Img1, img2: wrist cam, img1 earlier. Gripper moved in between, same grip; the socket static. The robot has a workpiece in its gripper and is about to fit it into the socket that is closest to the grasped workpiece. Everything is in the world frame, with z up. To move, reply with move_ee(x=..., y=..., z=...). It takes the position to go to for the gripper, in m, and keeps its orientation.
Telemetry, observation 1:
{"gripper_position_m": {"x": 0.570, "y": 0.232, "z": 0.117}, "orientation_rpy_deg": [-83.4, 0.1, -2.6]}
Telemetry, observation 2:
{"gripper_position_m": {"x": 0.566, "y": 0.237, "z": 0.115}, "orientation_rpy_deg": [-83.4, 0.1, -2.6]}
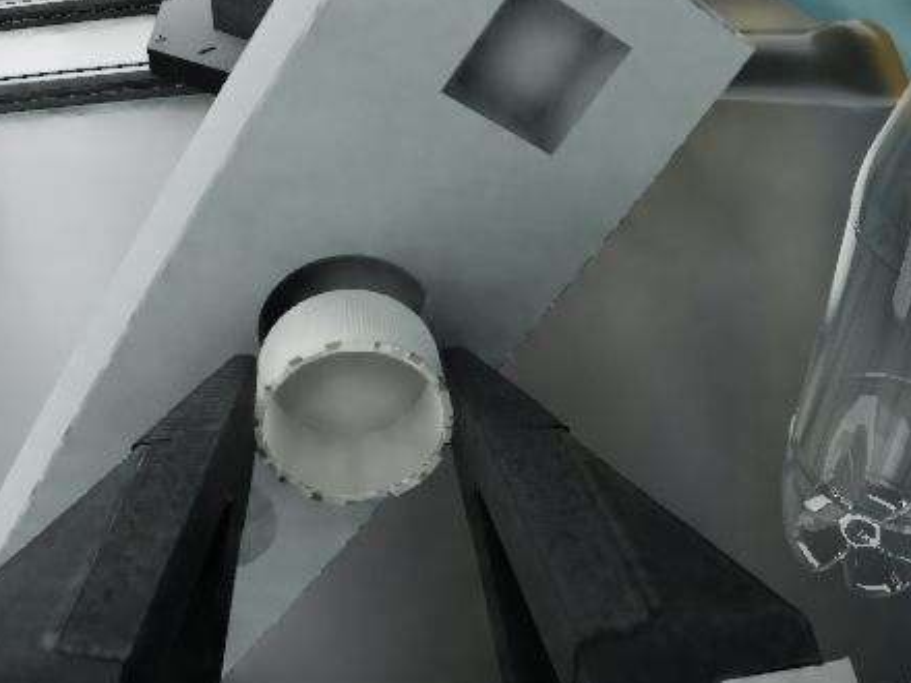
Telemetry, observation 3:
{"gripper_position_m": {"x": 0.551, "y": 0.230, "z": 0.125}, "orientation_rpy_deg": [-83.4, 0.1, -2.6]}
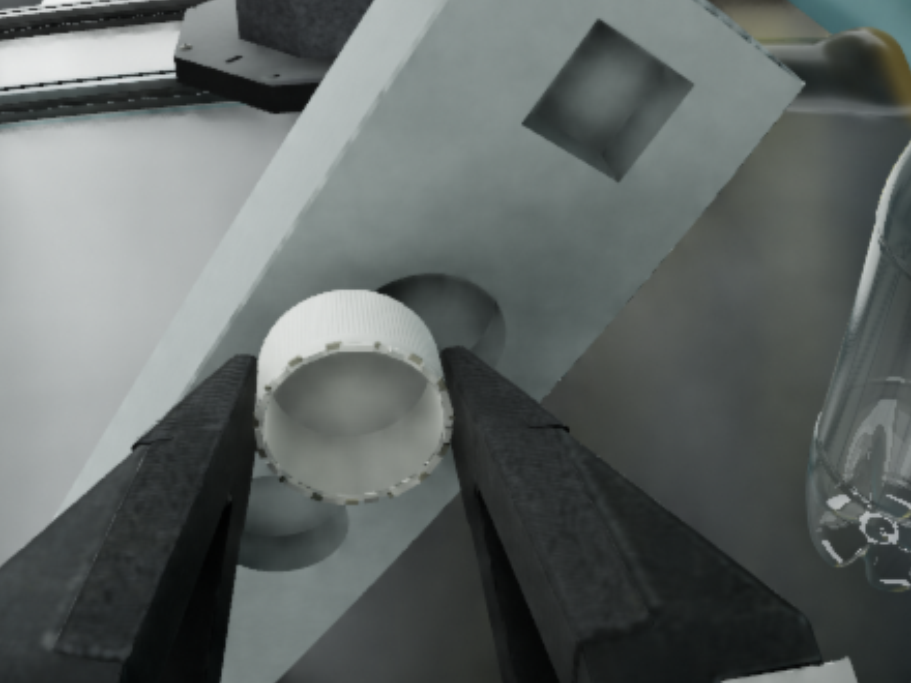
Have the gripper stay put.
move_ee(x=0.551, y=0.230, z=0.125)

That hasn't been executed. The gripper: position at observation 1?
{"x": 0.570, "y": 0.232, "z": 0.117}

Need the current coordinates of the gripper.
{"x": 0.551, "y": 0.230, "z": 0.125}

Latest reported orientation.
[-83.4, 0.1, -2.6]
